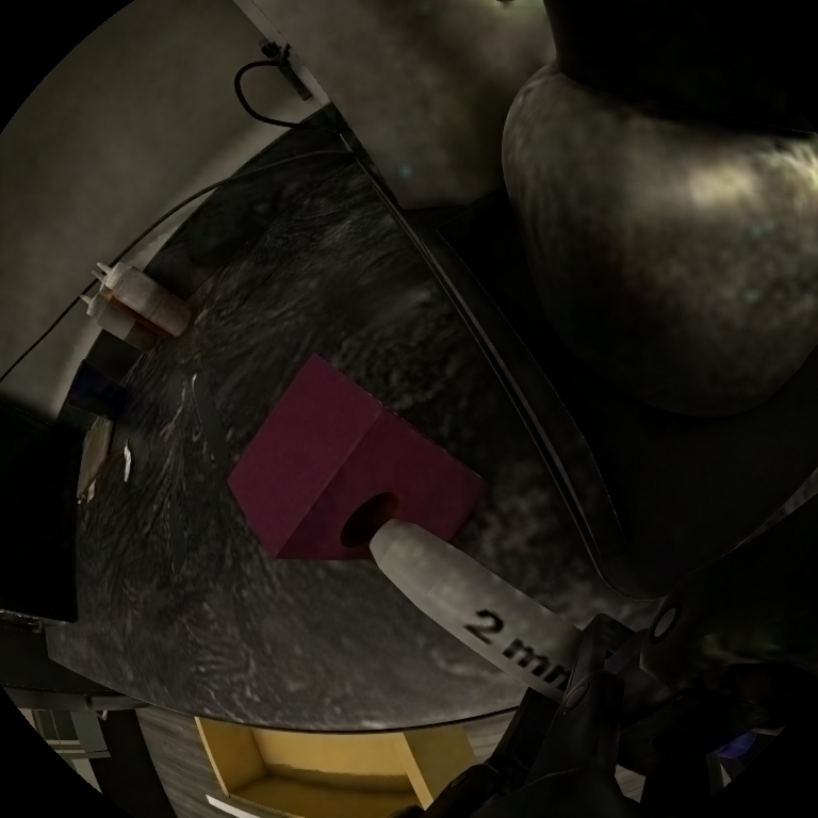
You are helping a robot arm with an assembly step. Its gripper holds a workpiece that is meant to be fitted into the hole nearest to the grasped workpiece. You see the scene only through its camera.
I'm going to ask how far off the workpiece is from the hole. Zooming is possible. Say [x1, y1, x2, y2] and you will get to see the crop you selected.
[260, 380, 620, 740]
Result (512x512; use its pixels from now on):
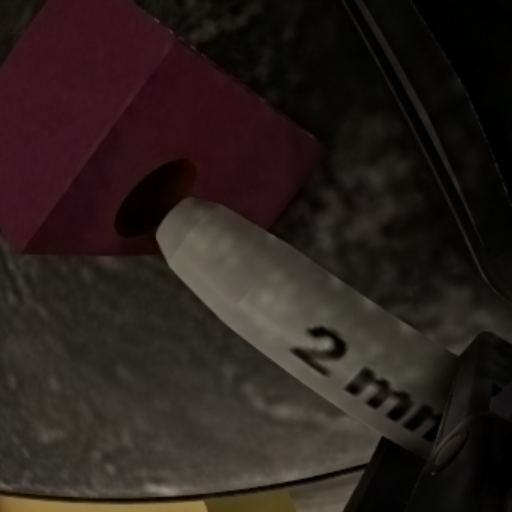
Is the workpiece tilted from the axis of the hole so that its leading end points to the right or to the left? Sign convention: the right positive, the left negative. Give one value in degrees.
-6
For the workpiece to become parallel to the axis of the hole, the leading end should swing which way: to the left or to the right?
Right
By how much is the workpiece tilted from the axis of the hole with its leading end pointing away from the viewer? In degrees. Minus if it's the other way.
-7
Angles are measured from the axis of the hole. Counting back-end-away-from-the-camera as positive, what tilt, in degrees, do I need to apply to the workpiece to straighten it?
-7 degrees
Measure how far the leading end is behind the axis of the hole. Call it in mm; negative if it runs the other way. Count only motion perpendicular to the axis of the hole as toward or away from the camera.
-3.4
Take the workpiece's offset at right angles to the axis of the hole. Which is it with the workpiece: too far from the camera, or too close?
Too close to the camera, 3.4 mm.
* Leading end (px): (173, 217)
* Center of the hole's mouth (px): (157, 200)
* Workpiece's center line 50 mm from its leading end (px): (388, 371)
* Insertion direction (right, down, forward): [-0.67, -0.48, 0.56]
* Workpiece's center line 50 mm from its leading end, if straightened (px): (374, 399)
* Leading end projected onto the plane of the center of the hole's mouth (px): (151, 195)
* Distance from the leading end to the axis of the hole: 3.4 mm
